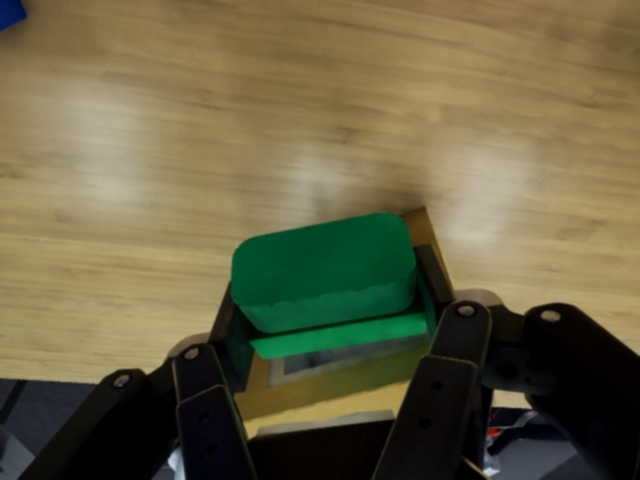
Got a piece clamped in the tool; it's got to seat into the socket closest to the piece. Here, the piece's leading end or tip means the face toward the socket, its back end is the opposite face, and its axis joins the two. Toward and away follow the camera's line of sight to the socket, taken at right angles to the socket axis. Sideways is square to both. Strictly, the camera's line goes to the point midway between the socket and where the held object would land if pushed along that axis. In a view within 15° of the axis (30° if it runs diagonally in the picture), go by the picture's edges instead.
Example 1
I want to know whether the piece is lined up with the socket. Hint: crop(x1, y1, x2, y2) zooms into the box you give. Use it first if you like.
crop(220, 160, 540, 480)
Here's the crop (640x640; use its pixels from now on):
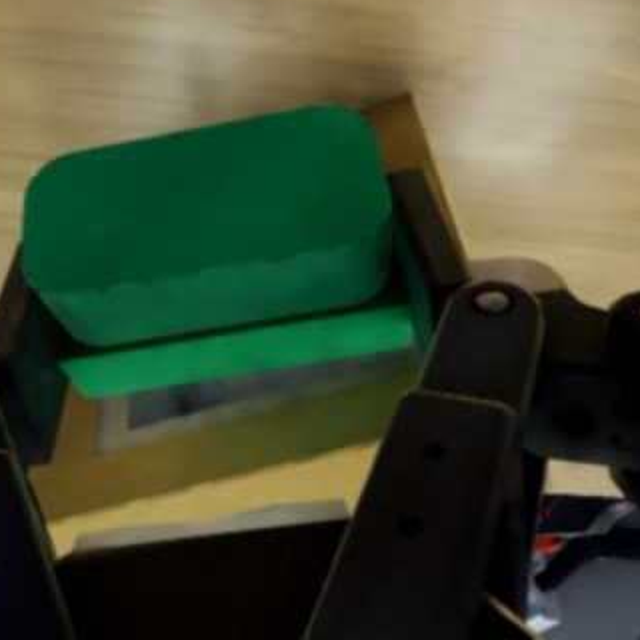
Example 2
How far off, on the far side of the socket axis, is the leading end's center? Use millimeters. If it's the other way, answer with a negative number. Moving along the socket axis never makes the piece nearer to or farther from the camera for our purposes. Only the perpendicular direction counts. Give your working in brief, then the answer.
Leading end at (235, 299), socket at (261, 324)
Gap along the axis ≈ 12.6 mm
Pushed straight in, it lands at (260, 332)
Its miss has a component of 5.5 px towards the camera
Scale that way ≈ 3.68 px/mm
Offset = 5.5 / 3.68 = 1.5 mm
Answer: -1.5
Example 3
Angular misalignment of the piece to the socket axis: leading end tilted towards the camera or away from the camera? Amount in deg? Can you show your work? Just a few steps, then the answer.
Leading end at (235, 299)
30 mm back along its center line: (208, 224)
If it were straight, that would be at (164, 207)
The difference has a component of 33.2 px towards the camera
At about 3.69 px/mm, that's 33.2 / 3.69 = 9.0 mm
Its back end leans asin(9.0 / 30) = 17° that way, so its leading end points away from the camera
Answer: Away, 17 degrees
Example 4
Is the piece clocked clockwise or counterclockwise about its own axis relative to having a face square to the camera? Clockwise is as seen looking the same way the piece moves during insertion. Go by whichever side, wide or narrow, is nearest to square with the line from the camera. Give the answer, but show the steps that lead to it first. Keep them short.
Across its leading end, its midline runs from (84, 325) to (393, 272)
Square to the camera, that would run from (87, 353) to (382, 245)
So it's rolled about 12° clockwise
Answer: Clockwise
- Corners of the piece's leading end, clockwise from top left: (83, 258), (375, 206), (412, 347), (84, 399)
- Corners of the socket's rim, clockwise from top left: (133, 306), (392, 220), (425, 347), (126, 431)
